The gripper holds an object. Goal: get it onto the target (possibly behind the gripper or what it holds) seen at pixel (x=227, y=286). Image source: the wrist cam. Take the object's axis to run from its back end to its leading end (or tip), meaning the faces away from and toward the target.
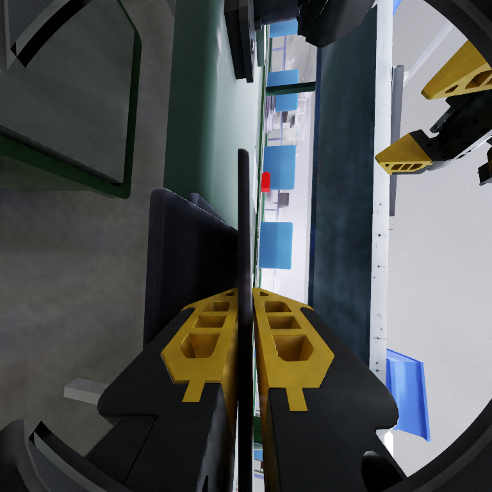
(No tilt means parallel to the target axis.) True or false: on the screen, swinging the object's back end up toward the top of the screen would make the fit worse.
True

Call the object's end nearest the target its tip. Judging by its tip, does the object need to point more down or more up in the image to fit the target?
up

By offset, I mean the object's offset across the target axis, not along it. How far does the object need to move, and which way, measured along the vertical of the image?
12.5 mm toward the bottom

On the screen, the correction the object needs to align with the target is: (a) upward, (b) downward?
(b) downward

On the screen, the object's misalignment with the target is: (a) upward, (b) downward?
(a) upward

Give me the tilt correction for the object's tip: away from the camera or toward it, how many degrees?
Away from the camera, 7°

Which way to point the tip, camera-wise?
Away from the camera.
